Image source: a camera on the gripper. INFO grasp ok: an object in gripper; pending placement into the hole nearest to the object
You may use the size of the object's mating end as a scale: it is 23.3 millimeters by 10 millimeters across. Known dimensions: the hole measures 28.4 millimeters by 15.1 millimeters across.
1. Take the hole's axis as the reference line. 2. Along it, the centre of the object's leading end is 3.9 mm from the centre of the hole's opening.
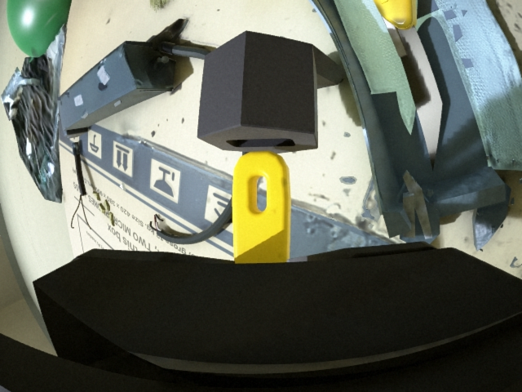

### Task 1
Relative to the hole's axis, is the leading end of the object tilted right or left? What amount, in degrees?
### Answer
left, 1.9°

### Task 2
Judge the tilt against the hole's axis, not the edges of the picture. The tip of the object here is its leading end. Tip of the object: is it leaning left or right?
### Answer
Left.

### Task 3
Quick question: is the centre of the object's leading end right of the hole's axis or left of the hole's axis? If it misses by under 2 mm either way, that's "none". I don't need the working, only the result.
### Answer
none

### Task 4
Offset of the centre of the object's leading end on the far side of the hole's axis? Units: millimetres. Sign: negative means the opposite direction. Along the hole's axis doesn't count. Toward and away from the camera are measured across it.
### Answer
0
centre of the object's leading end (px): [261, 152]
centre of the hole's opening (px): [261, 143]
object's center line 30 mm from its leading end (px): [261, 223]
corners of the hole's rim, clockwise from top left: [223, 140], [291, 138], [296, 146], [235, 147]
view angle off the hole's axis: 77.5°
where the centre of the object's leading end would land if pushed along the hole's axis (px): [261, 143]
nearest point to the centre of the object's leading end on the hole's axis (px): [260, 152]
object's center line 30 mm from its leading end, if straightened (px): [259, 223]
